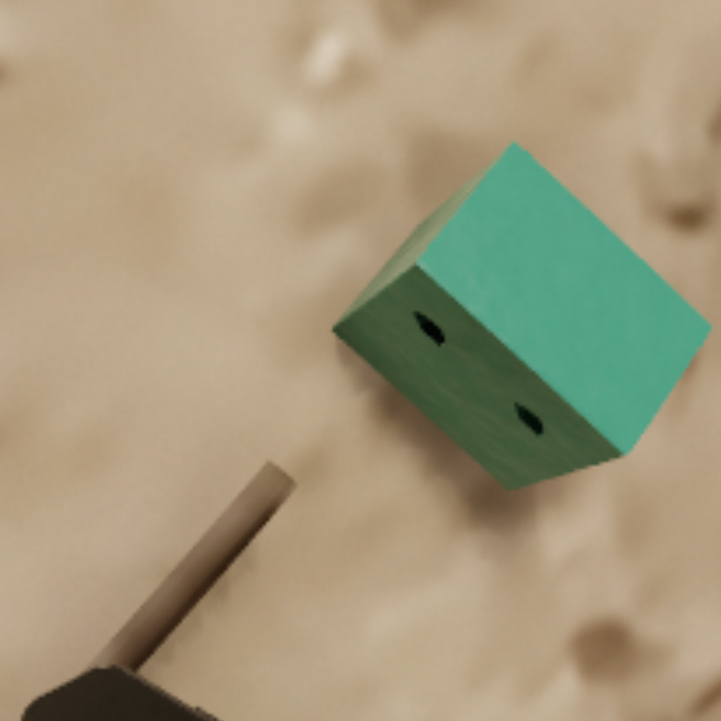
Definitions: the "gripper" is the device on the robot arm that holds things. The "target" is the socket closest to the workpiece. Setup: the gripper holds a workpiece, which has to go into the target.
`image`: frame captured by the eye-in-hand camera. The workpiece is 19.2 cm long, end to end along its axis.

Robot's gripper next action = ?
Tilt the workpiece's back end 5° toward the viewer, pivoting on its leading end. Move the workpiece 2 mm to the right. Then guide it straight in.
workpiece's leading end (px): (286, 475)
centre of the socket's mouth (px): (429, 327)
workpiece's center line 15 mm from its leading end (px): (193, 583)
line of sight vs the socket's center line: 66°
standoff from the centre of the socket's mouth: 24 mm
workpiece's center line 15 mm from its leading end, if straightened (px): (194, 582)
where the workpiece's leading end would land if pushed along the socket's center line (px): (417, 317)
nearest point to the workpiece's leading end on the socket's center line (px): (298, 486)
